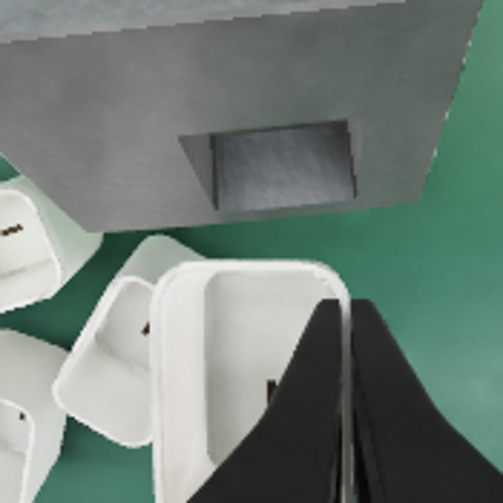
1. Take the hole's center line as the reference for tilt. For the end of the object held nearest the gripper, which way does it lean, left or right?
left

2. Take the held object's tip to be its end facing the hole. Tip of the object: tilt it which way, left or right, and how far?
5° to the left

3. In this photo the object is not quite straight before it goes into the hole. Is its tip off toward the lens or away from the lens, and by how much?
Toward the lens, 13°

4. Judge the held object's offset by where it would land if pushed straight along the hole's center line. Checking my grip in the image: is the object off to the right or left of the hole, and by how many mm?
Left, 4.6 mm

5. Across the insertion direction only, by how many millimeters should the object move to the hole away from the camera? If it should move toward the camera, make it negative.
+6.9 mm

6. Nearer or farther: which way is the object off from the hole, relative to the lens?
Nearer

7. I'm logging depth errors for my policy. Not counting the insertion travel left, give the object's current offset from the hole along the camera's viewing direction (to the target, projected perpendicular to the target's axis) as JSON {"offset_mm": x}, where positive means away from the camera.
{"offset_mm": -6.9}
